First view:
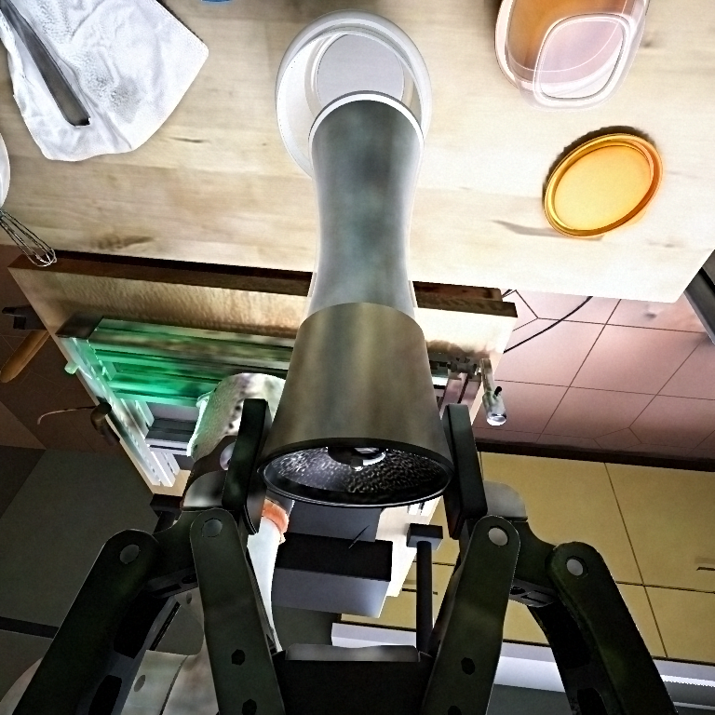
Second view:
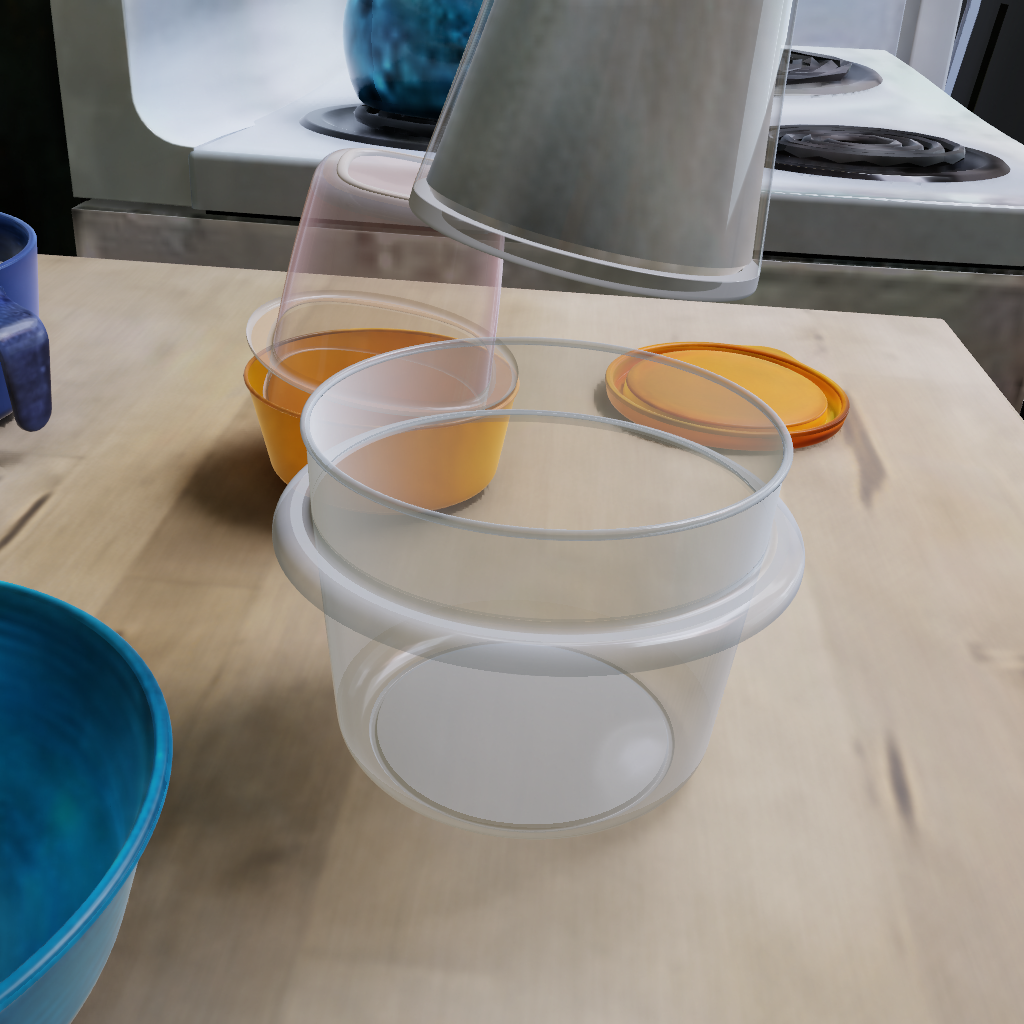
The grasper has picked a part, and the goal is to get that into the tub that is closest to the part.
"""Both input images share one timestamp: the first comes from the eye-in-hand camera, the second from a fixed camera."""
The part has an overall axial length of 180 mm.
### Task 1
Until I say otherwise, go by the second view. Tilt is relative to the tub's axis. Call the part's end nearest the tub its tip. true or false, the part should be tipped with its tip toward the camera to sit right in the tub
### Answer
false
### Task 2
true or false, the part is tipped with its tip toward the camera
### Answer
true
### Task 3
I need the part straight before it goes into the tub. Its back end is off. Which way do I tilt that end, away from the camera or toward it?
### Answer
Toward the camera.
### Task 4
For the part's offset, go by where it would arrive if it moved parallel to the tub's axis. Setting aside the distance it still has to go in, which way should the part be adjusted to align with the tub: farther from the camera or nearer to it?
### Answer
Nearer
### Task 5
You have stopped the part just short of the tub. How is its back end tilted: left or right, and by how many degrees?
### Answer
Right, 9.7°
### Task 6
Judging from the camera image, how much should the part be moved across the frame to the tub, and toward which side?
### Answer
4.0 mm toward the left
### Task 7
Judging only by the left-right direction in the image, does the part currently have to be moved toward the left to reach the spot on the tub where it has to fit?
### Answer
Yes
